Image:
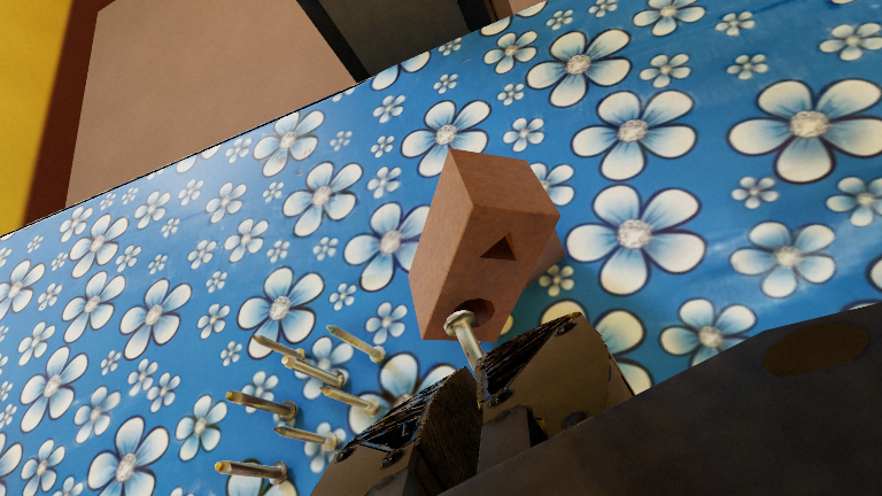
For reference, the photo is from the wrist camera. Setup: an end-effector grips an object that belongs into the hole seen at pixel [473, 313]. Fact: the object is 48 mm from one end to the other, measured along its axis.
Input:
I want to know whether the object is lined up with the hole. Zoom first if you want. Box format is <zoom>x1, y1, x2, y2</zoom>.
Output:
<zoom>400, 230, 550, 380</zoom>
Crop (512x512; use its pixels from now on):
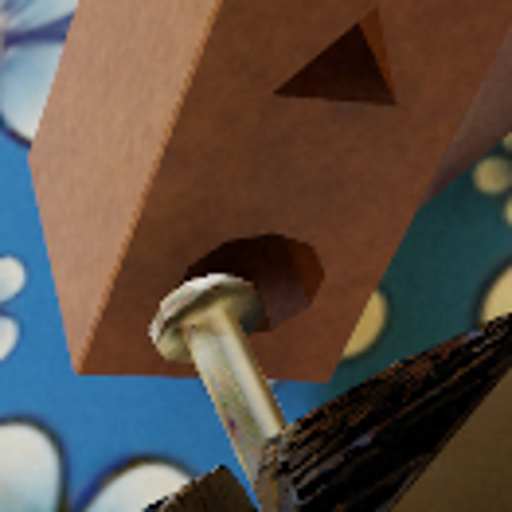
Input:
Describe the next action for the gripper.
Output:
Tilt the object's rear end 7.0° left and 7.0° to the near side, pivoting on its leading end. Move the object 6 mm right and 11 mm to the far side. Then guide it straight in.
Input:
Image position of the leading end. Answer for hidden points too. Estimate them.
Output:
x=197, y=299
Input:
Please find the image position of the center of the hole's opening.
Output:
x=250, y=286
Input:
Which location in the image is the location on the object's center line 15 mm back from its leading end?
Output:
x=254, y=422
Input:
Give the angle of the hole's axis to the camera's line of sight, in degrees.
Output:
50.3°
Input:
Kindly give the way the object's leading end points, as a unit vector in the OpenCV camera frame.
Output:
[-0.34, -0.68, 0.65]
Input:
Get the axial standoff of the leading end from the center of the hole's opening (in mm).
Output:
9 mm
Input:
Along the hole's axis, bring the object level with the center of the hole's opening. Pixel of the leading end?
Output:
x=178, y=235
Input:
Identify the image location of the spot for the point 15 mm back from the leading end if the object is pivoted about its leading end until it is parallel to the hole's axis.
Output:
x=233, y=419
